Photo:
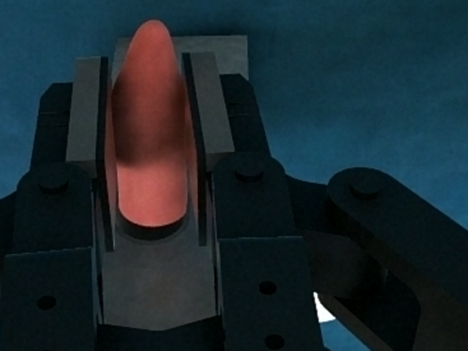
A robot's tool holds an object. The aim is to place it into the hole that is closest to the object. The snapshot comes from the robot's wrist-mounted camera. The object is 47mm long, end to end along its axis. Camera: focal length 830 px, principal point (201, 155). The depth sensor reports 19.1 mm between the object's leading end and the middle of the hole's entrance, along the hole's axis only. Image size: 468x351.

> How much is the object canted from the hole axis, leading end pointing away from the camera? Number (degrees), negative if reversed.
-12

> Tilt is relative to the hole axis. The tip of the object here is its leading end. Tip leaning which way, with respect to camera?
Toward the camera.

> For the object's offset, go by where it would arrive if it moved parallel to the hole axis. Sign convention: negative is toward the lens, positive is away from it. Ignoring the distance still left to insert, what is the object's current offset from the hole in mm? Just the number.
-12.3

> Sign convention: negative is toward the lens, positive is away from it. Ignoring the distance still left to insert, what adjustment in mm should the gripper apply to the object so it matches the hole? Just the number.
12.3

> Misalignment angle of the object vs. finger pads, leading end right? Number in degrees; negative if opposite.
-1

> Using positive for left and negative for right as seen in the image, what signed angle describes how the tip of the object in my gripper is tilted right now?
6°

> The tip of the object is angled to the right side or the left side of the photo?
It is angled to the left side.

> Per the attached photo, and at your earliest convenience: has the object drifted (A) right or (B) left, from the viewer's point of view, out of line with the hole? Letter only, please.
A
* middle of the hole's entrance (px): (150, 210)
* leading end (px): (153, 203)
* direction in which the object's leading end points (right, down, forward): [-0.01, 0.79, 0.61]
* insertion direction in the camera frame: [0.06, 0.63, 0.77]
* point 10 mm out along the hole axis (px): (145, 186)
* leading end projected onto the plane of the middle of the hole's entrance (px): (161, 249)
